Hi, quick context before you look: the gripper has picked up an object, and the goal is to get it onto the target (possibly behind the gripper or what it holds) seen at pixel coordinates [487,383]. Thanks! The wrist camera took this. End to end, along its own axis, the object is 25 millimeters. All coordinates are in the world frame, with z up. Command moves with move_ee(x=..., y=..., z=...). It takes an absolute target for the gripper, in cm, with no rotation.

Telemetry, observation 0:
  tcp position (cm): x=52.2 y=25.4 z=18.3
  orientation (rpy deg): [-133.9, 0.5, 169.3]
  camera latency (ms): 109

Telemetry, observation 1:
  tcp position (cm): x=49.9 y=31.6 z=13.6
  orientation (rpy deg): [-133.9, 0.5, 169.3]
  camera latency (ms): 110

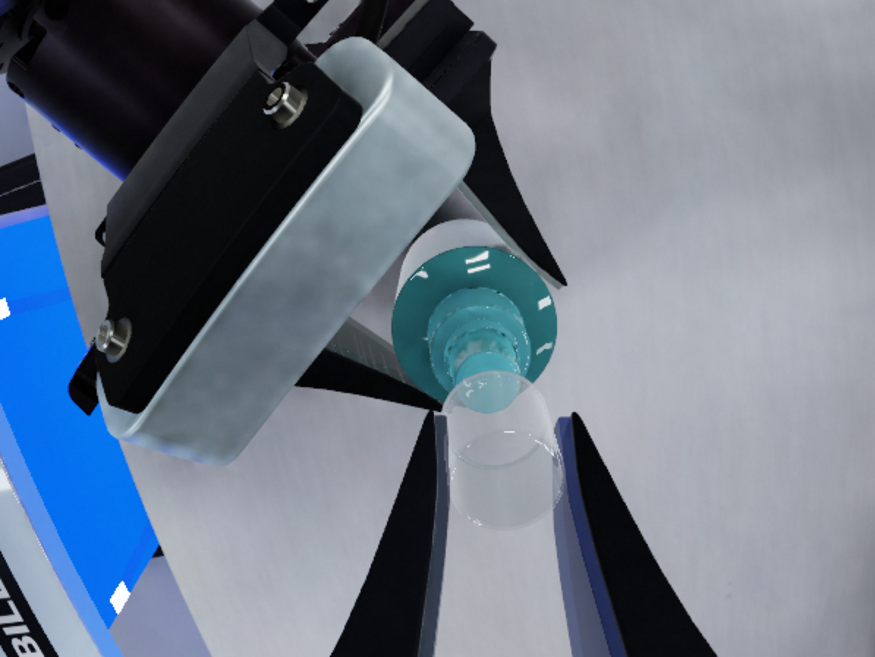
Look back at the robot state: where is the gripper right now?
x=49.9 y=31.6 z=13.6
